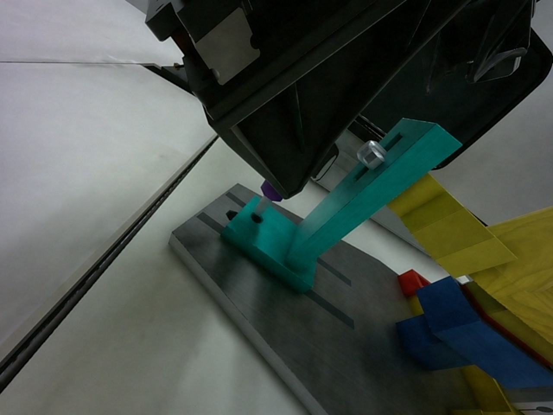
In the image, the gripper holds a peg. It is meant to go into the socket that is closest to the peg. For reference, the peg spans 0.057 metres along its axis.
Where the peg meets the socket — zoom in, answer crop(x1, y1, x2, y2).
crop(210, 140, 310, 240)
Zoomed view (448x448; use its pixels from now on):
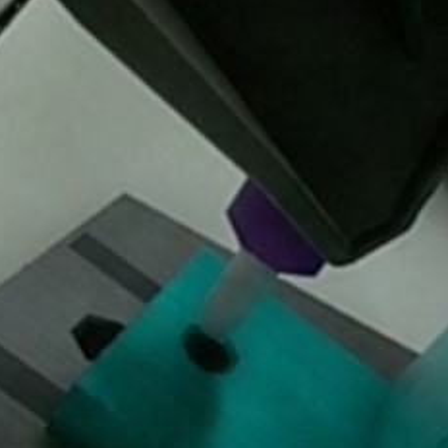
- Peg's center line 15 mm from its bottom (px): (251, 273)

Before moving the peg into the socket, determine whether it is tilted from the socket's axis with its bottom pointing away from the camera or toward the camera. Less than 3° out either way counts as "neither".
neither

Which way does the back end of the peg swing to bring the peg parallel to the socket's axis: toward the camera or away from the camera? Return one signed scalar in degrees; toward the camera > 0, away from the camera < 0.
0
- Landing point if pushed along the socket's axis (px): (202, 342)
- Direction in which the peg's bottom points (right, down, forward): [-0.51, 0.66, 0.56]
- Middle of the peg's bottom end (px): (211, 329)
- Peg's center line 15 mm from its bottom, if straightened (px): (252, 273)
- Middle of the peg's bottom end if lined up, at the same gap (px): (220, 335)

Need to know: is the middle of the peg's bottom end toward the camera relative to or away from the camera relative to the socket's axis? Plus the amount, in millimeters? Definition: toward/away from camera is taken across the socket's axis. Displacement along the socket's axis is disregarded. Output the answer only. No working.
0.0 mm
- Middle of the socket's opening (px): (210, 348)
